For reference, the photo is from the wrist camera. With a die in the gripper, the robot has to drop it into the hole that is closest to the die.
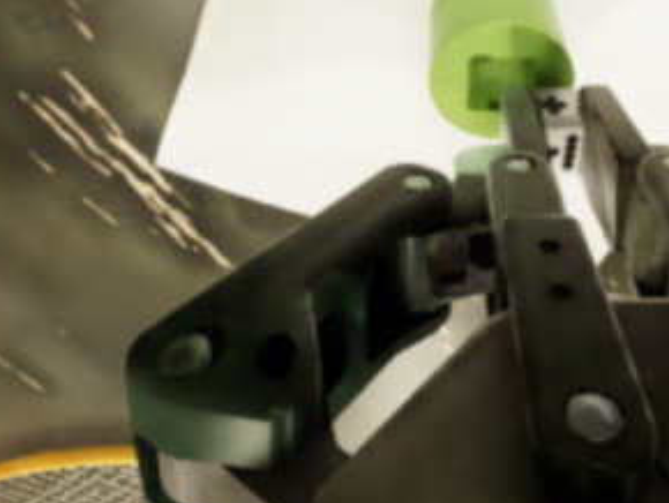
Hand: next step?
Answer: Move the die 9.8 mm left and 8.4 mm toward the camera. Then push it straight in.
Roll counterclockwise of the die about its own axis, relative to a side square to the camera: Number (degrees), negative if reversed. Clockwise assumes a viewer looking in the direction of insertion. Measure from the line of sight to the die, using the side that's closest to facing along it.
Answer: -17
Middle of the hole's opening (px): [501, 84]
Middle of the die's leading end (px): [544, 110]
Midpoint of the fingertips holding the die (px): [551, 122]
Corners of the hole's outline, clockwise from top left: [469, 56], [538, 57], [531, 112], [466, 110]
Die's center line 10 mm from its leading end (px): [550, 136]
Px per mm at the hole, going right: 3.9
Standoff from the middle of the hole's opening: 2.6 mm
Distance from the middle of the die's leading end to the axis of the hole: 12.9 mm
